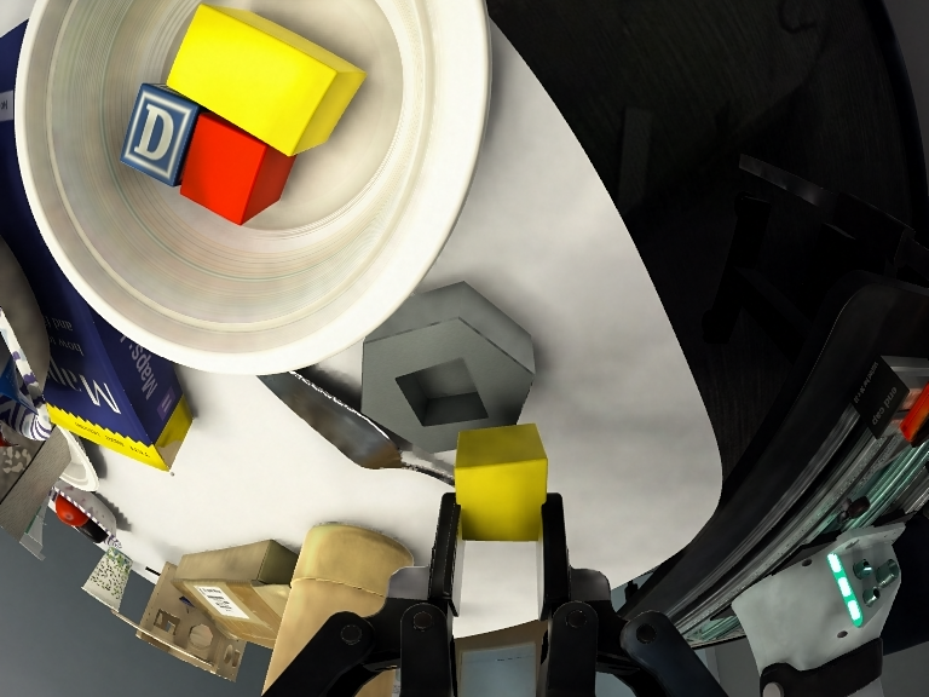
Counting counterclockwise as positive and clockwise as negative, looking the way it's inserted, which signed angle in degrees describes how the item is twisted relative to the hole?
-16°
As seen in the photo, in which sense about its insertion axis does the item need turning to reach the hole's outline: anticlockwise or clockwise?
anticlockwise
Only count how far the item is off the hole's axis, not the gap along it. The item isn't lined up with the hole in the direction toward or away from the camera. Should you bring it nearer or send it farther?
Nearer
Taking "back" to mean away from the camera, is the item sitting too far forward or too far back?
too far back
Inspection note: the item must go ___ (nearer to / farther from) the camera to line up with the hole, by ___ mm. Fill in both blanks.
Nearer to, 10.2 mm
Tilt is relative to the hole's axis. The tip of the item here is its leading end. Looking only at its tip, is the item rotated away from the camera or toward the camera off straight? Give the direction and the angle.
Away from the camera, 25°
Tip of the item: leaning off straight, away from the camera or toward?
Away
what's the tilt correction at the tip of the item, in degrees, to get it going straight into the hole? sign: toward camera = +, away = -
+25°
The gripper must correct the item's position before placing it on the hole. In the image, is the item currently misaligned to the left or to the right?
To the right
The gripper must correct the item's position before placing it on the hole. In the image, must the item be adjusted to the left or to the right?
To the left
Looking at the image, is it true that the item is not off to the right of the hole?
No
